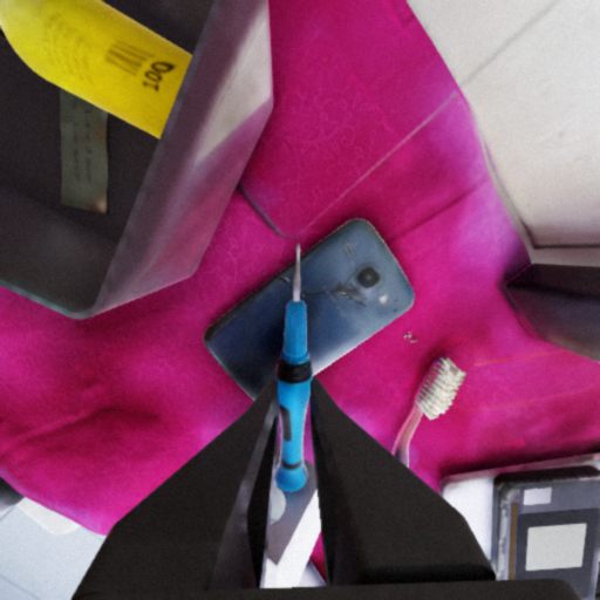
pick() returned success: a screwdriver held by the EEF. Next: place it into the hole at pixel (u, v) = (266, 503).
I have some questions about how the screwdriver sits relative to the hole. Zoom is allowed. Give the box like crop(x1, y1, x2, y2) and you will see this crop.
crop(210, 340, 400, 530)
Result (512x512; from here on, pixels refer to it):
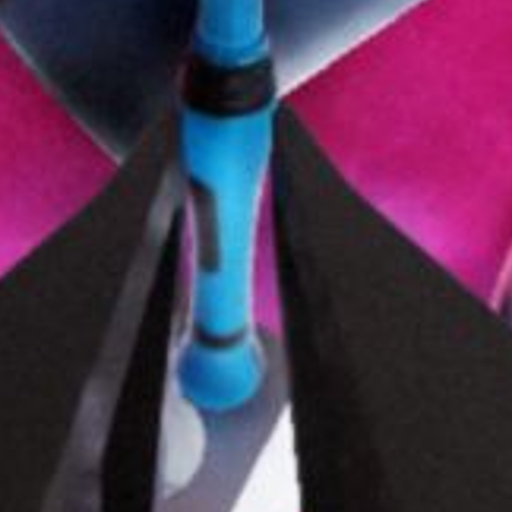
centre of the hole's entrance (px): x=153, y=442
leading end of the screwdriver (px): x=219, y=365
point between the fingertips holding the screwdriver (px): x=228, y=127
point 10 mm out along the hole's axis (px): x=153, y=398
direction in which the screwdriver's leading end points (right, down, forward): [-0.03, 0.96, 0.28]
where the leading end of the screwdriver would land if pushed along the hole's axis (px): x=218, y=383
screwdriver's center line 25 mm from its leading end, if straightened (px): x=221, y=258
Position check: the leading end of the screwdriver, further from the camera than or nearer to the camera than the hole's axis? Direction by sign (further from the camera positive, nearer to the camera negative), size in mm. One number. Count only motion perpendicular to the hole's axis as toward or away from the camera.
10
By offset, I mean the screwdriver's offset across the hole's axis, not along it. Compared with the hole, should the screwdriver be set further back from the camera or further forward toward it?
Further forward
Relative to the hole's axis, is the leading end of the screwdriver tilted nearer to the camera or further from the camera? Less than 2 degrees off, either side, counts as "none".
further
